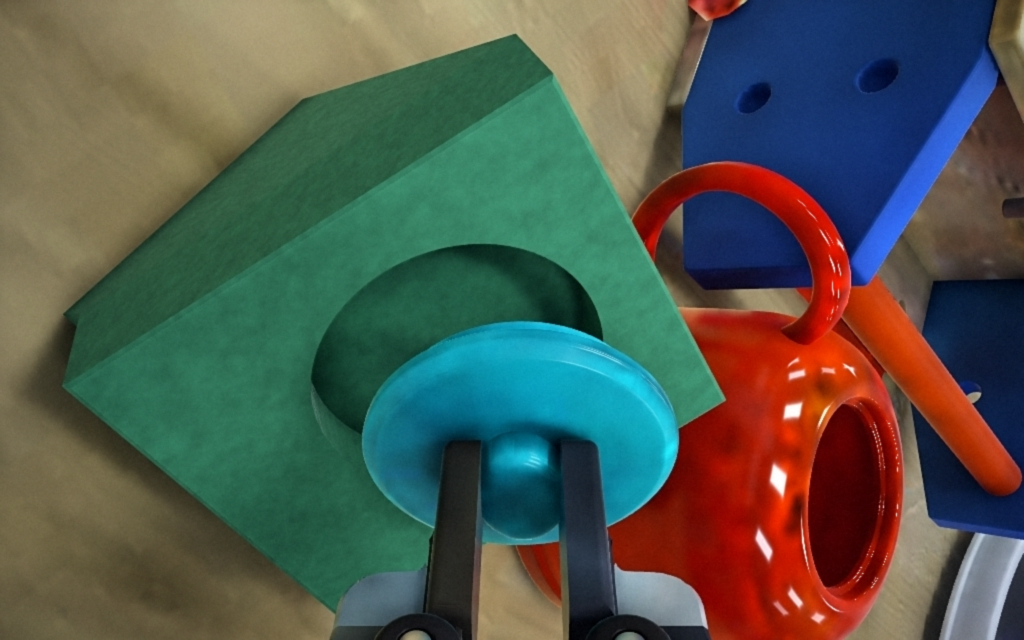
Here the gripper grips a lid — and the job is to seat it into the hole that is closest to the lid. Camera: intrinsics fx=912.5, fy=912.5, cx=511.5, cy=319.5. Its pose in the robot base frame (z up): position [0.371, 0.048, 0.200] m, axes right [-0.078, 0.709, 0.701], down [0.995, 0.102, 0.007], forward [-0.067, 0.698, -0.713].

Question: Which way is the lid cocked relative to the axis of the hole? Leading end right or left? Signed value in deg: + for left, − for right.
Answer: -17
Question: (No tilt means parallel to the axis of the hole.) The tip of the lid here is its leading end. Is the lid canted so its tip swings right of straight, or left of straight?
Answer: Right
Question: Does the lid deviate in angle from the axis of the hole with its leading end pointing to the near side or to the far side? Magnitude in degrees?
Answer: Near side, 4 degrees
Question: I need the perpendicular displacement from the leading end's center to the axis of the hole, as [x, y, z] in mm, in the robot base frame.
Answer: [2.1, -6.2, -4.3]
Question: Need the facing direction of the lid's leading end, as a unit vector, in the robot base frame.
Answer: [-0.71, 0.45, -0.54]
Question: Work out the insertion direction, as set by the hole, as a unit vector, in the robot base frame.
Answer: [-0.56, 0.33, -0.76]
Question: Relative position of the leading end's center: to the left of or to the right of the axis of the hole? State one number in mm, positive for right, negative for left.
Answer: 7.6
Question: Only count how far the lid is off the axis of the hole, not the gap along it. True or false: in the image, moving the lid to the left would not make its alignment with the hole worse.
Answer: True
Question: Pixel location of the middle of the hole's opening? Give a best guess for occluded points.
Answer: [462, 375]
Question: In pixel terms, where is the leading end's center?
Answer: [519, 412]
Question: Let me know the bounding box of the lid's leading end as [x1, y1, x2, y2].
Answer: [392, 318, 646, 490]
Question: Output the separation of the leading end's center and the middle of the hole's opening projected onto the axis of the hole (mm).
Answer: 14.7 mm
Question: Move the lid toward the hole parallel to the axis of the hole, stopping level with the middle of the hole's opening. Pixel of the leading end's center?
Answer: [500, 367]
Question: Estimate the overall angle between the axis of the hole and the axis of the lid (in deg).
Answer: 17 degrees
